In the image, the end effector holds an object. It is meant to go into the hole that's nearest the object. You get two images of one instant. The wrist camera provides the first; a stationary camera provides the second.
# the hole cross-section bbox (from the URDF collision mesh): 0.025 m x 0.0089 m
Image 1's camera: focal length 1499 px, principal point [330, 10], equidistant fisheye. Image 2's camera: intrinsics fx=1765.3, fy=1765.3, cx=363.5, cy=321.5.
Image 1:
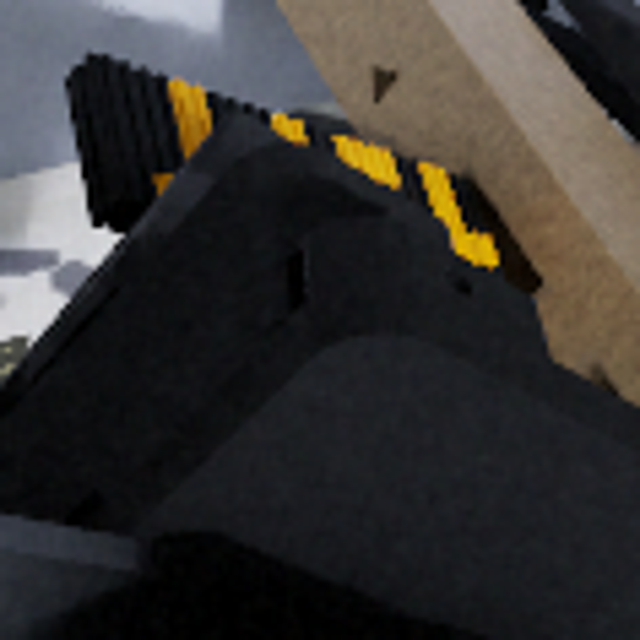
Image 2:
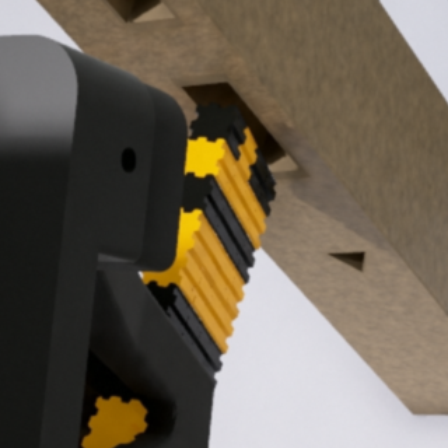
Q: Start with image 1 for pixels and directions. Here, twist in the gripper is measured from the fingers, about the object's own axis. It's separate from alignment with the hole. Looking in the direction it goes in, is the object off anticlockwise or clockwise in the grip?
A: clockwise
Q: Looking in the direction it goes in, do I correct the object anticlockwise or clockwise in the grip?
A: anticlockwise
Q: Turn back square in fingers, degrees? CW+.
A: -10°
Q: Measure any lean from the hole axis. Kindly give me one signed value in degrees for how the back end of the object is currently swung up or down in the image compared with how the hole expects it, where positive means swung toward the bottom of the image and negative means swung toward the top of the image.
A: -3°
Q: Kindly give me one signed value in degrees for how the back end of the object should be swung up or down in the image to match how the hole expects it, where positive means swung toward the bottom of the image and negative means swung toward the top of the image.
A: +3°
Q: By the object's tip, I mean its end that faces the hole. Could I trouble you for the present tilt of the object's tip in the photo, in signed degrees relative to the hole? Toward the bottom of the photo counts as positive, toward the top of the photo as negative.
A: +3°
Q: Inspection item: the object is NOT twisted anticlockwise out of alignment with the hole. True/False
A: True
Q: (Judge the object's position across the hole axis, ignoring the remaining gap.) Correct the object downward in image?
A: No
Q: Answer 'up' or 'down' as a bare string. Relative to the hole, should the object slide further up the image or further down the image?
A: up
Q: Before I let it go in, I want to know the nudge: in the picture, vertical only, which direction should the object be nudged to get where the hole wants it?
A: Up
